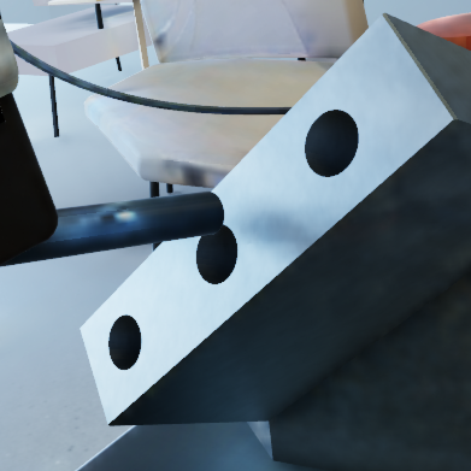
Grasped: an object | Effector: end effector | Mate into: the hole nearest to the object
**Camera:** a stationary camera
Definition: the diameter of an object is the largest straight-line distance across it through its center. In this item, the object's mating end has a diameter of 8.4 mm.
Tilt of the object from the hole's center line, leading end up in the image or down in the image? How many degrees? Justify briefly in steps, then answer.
Leading end at x=211, y=212
30 mm back along its center line: x=77, y=230
If it were straight, that would be at x=82, y=190
The difference has a component of 40.6 px down in the image
At about 5.81 px/mm, that's 40.6 / 5.81 = 7.0 mm
Its tail end leans asin(7.0 / 30) = 13° that way, so its leading end points up in the image
Answer: up, 13°
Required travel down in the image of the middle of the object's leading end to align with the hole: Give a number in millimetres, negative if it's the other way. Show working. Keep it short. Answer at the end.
Leading end at x=211, y=212, hole at x=216, y=253
Gap along the axis ≈ 4.4 mm
Pushed straight in, it lands at x=227, y=215
Its miss has a component of 39.8 px up in the image
Scale that way ≈ 5.08 px/mm
Offset = 39.8 / 5.08 = 7.8 mm
Answer: +7.8
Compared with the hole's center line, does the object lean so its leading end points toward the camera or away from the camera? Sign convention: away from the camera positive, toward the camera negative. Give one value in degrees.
-2
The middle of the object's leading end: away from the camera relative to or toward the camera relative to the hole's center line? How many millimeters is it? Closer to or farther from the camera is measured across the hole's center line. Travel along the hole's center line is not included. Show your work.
Leading end at x=211, y=212, hole at x=216, y=253
Gap along the axis ≈ 4.4 mm
Pushed straight in, it lands at x=227, y=215
Its miss has a component of 5.3 px toward the camera
Scale that way ≈ 3.47 px/mm
Offset = 5.3 / 3.47 = 1.5 mm
Answer: toward, 1.5 mm
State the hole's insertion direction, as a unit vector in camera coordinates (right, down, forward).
[0.78, 0.14, 0.61]
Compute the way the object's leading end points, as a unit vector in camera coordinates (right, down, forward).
[0.81, -0.09, 0.58]
